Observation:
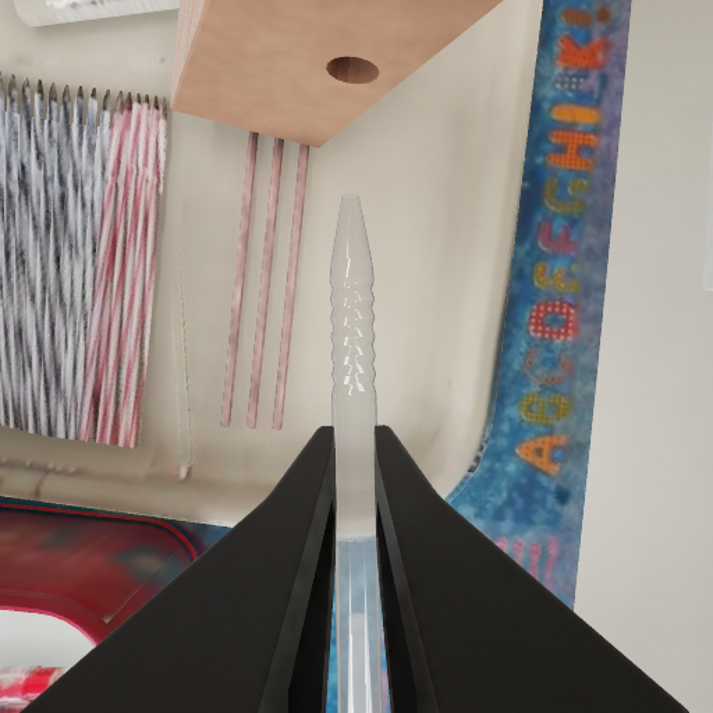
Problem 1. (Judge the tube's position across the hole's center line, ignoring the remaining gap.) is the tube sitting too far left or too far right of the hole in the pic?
too far right

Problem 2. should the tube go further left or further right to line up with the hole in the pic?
further left

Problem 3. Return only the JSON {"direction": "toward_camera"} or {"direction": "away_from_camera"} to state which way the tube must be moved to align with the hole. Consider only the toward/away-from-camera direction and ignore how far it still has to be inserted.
{"direction": "away_from_camera"}

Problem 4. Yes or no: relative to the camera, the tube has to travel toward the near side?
No

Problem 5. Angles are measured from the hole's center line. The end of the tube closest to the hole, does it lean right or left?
It leans left.

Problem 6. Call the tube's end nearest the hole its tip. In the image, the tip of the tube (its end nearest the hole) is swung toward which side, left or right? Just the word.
left

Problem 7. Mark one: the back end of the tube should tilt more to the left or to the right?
left
